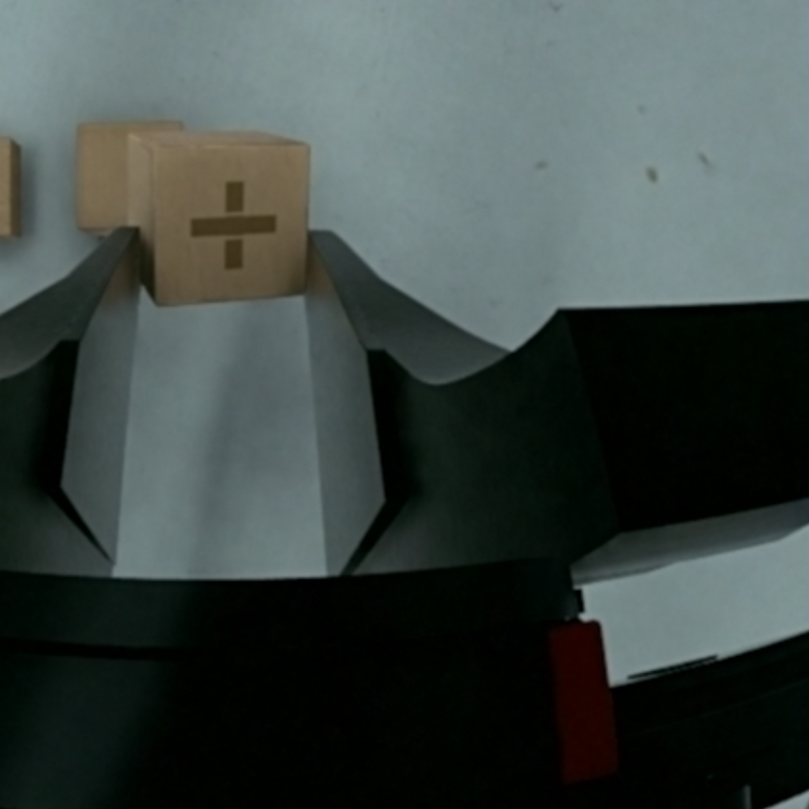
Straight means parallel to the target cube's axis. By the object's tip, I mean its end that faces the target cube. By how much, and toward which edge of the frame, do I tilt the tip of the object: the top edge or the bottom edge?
15.7° toward the bottom edge
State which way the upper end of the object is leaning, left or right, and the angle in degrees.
Right, 13.7 degrees
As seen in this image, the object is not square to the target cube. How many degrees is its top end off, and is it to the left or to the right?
13.7 degrees, to the right
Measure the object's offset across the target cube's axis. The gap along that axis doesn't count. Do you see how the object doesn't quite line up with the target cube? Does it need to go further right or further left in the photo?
It needs to go further left.
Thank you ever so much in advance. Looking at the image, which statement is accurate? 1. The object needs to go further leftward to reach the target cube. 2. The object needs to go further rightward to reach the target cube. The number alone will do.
1
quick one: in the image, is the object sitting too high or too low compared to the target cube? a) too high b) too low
b
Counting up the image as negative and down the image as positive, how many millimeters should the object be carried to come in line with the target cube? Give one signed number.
-11 mm
